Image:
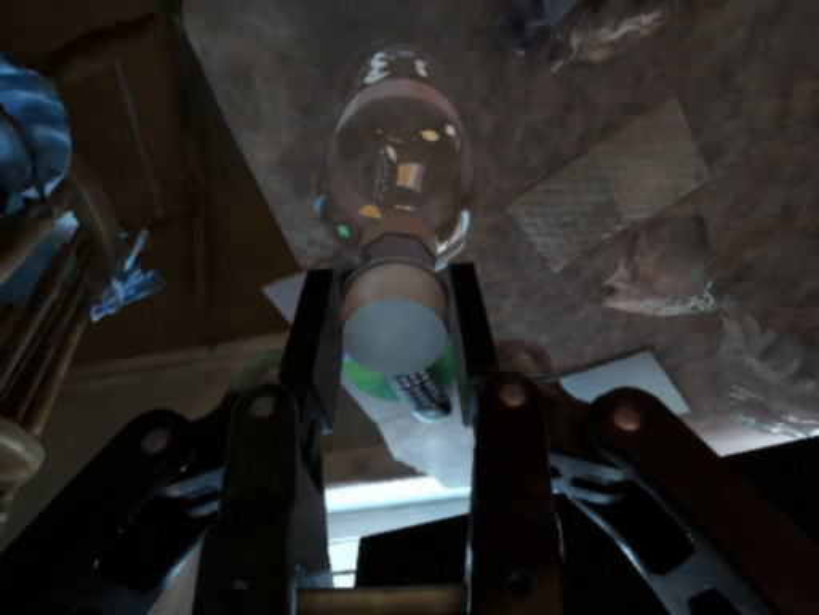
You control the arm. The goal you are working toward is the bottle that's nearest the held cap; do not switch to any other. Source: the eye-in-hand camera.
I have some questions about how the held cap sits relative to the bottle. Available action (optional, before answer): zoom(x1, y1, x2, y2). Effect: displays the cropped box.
zoom(310, 210, 510, 410)
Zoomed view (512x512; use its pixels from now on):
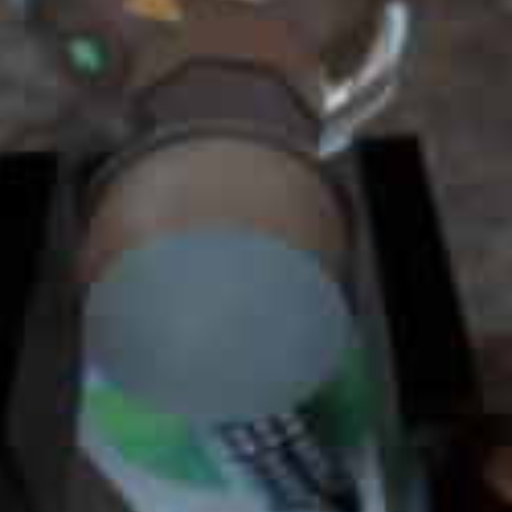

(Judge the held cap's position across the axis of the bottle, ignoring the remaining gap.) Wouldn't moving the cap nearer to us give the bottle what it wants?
Yes

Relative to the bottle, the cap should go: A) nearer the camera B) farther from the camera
A

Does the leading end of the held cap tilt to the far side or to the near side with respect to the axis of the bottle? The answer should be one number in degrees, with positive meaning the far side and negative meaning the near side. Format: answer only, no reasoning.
1

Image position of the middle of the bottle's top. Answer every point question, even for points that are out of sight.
(222, 143)

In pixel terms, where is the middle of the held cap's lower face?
(219, 236)

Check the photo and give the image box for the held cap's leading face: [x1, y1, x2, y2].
[81, 118, 357, 336]

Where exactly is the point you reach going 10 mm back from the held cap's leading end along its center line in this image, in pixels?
(217, 296)

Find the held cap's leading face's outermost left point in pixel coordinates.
(81, 231)

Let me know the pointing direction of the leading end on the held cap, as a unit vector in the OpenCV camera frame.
[0.00, -0.63, 0.78]

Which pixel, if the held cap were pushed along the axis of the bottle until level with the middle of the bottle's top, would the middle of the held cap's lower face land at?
(221, 165)

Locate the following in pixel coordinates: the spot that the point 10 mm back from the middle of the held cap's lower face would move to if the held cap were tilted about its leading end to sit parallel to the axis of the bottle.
(217, 298)
